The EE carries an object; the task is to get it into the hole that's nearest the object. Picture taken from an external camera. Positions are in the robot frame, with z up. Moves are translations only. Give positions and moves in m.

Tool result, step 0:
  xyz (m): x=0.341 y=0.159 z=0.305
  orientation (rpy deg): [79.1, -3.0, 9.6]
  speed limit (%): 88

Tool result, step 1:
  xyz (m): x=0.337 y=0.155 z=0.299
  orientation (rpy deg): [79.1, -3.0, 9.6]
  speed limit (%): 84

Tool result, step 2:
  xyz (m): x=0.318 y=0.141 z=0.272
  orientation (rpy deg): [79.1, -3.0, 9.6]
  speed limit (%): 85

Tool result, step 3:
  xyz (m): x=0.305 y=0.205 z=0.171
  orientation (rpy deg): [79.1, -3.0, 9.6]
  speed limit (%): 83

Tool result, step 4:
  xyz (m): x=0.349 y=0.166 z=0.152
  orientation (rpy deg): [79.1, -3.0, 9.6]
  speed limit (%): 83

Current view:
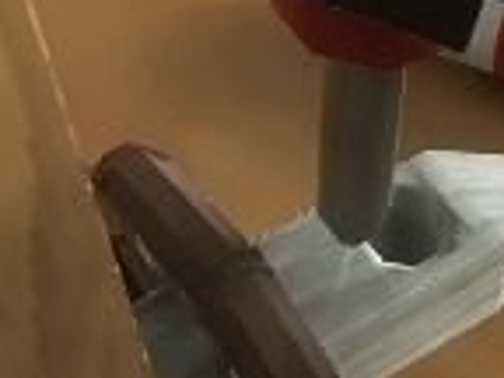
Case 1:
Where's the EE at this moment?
x=0.349 y=0.166 z=0.152
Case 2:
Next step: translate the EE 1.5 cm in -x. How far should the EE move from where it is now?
x=-0.015 y=0.000 z=0.000
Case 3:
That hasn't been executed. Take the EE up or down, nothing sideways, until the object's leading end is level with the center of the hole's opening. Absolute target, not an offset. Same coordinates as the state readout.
x=0.349 y=0.166 z=0.149
